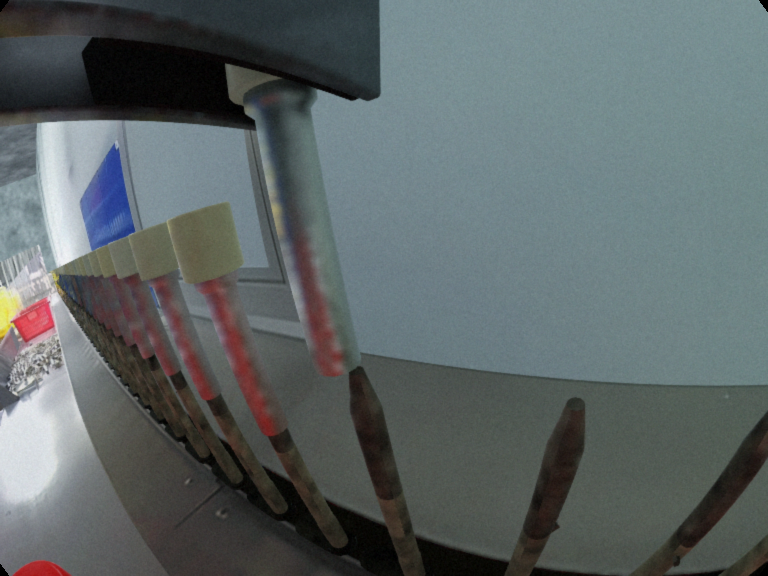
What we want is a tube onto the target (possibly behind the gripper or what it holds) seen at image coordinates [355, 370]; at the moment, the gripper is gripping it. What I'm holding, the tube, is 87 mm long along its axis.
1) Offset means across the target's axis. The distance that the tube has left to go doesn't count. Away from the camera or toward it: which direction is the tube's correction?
Toward the camera.
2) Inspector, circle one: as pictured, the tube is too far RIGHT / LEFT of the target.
Left
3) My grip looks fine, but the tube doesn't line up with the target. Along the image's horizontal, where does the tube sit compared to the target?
To the left of it.
